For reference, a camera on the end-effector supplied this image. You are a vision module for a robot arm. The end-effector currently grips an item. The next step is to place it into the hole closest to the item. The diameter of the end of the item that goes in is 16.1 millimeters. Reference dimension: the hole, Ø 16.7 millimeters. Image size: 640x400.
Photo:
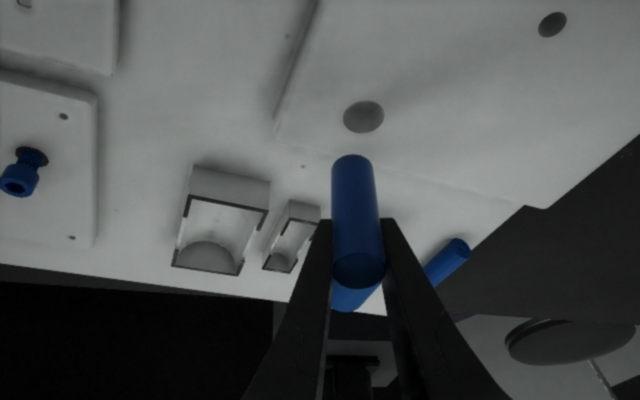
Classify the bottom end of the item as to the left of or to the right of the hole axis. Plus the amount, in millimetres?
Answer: 7 mm left
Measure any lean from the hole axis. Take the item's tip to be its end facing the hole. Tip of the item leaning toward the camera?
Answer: No
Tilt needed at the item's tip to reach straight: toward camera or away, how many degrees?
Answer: Toward, 11°
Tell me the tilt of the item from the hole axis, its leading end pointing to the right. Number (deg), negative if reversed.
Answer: +1
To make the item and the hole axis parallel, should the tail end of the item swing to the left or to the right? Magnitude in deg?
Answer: 1 degree right
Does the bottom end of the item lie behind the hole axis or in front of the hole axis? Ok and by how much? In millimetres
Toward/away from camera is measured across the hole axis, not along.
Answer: 4 mm behind
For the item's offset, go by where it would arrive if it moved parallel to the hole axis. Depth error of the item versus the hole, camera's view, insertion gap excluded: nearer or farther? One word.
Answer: farther
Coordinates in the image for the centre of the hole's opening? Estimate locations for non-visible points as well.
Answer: (363,117)
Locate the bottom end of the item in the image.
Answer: (352,171)
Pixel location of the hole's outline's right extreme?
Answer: (384,114)
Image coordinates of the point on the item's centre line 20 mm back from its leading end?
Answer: (354,205)
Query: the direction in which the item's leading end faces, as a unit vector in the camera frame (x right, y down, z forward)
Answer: [0.01, -0.64, 0.77]
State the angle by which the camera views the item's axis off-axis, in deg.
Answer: 36
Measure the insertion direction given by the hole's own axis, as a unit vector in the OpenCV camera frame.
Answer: [-0.04, -0.77, 0.64]
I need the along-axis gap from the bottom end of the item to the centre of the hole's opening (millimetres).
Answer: 25
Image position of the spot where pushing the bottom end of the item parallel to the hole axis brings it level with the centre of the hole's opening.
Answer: (346,127)
